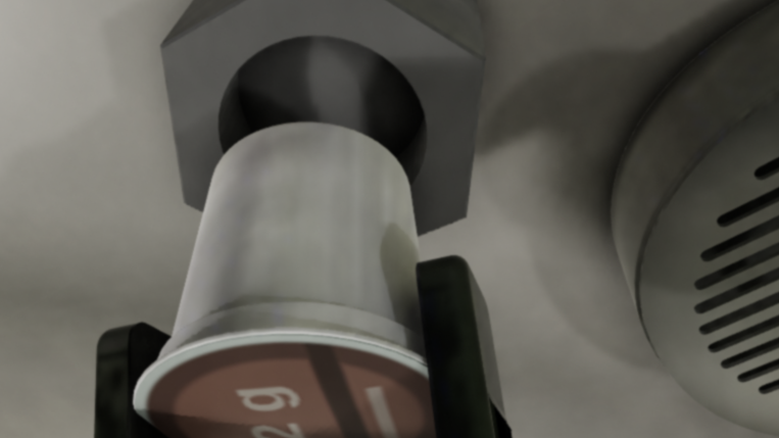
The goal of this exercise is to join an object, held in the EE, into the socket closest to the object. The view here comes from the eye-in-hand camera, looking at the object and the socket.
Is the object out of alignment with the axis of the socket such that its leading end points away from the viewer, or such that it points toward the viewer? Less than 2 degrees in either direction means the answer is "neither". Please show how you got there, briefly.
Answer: Leading end at (311, 192)
30 mm back along its center line: (304, 331)
If it were straight, that would be at (287, 297)
The difference has a component of 34.5 px away from the viewer
At about 4.76 px/mm, that's 34.5 / 4.76 = 7.2 mm
Its back end leans asin(7.2 / 30) = 14° that way, so its leading end points toward the viewer
So: Toward
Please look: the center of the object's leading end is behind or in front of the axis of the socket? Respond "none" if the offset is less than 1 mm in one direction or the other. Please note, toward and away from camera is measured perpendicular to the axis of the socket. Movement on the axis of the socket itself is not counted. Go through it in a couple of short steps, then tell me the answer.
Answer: Leading end at (311, 192), socket at (321, 138)
Gap along the axis ≈ 10.3 mm
Pushed straight in, it lands at (318, 164)
Its miss has a component of 26.7 px away from the viewer
Scale that way ≈ 4.58 px/mm
Offset = 26.7 / 4.58 = 5.8 mm
So: Behind
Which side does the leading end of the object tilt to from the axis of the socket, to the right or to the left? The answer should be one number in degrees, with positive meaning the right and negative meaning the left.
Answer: -7
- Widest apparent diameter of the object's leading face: 199 px
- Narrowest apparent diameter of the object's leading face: 135 px
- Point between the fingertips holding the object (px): (292, 304)
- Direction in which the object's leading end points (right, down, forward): [0.01, -0.80, 0.60]
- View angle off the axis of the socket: 29 degrees
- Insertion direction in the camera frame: [0.08, -0.61, 0.78]
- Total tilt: 16 degrees
